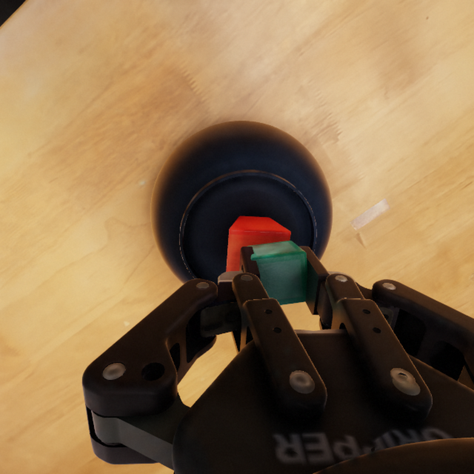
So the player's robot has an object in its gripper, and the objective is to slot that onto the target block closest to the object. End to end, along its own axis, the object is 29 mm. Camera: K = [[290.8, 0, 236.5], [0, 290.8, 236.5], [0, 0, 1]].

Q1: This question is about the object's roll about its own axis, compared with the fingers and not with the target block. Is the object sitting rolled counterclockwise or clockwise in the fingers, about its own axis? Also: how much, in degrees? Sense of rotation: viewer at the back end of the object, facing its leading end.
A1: counterclockwise, 8 deg
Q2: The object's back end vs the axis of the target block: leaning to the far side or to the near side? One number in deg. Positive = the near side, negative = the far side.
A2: +10
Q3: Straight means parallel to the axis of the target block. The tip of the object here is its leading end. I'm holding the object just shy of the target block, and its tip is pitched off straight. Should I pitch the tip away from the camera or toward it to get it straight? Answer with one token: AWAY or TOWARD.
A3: TOWARD
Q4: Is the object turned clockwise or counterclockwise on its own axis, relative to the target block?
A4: counterclockwise
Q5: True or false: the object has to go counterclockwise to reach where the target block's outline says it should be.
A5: False.
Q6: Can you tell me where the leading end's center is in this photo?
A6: x=270, y=264
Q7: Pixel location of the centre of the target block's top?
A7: x=257, y=257
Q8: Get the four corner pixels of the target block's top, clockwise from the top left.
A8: x=229, y=228, x=291, y=231, x=283, y=284, x=225, y=282
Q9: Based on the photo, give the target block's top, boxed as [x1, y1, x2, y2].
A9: [225, 228, 291, 284]
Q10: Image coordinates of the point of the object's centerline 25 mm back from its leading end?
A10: x=279, y=277
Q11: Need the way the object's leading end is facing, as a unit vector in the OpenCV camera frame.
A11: [-0.07, -0.19, 0.98]
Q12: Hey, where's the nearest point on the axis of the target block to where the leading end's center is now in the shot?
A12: x=261, y=267
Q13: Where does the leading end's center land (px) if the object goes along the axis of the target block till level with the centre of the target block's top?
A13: x=266, y=254
